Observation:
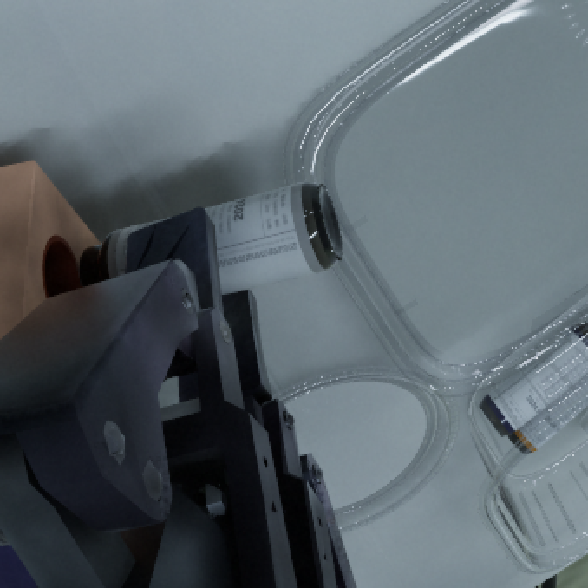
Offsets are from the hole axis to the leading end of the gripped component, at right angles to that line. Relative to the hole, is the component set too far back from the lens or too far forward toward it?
Too far back from the lens, 13.4 mm.
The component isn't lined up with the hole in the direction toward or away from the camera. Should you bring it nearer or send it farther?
Nearer
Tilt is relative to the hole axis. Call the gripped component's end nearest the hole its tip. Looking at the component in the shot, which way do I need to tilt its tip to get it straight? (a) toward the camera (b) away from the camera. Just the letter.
a
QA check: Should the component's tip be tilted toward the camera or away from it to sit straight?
The tip should be tilted 11° toward the camera.
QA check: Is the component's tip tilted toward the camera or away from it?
The tip is tilted 11° away from the camera.
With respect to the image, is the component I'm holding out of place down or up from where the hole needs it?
up
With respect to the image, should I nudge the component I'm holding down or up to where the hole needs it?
down
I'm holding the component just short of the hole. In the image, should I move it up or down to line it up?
down
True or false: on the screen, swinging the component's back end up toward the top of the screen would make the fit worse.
True
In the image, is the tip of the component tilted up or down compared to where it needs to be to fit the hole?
down
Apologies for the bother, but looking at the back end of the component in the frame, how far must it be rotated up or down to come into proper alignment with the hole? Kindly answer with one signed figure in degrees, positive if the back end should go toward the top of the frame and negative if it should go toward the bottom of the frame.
-2°
